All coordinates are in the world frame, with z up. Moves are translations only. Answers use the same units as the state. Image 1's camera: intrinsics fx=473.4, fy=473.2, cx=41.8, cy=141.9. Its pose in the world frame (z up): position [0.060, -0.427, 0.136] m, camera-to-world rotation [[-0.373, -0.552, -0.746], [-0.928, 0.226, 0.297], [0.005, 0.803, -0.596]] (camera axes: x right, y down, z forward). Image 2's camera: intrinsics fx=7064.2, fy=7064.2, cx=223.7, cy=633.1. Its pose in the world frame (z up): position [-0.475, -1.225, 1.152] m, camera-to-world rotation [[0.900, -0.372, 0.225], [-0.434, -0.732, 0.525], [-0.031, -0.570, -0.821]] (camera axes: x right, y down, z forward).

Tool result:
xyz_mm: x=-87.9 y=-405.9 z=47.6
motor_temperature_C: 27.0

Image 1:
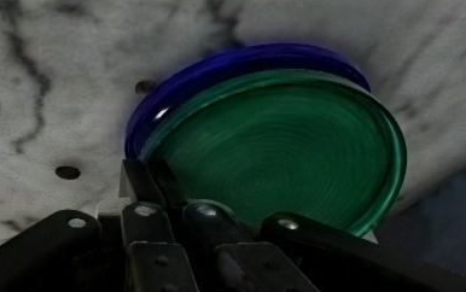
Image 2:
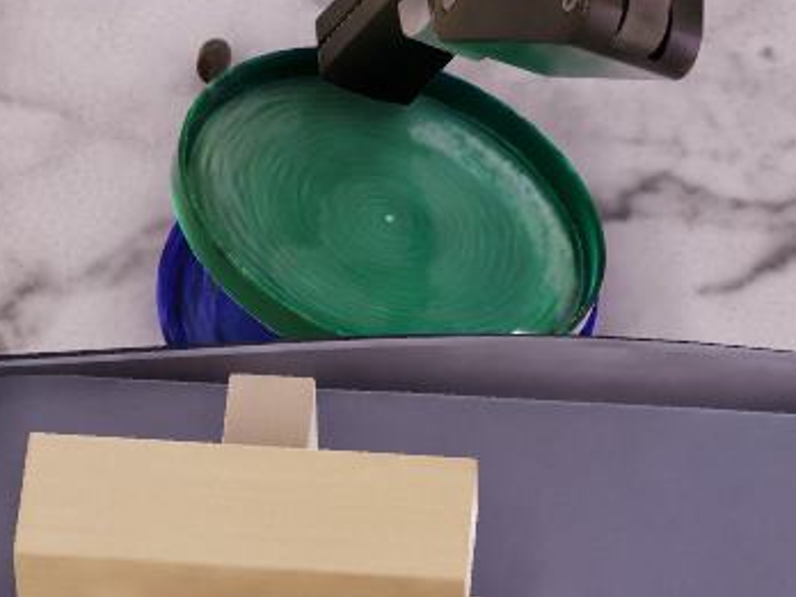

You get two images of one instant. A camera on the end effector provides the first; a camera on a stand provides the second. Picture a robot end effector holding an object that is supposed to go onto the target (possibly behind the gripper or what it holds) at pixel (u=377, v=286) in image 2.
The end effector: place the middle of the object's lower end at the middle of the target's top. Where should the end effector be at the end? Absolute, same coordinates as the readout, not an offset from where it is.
x=-89.1 y=-405.4 z=28.5
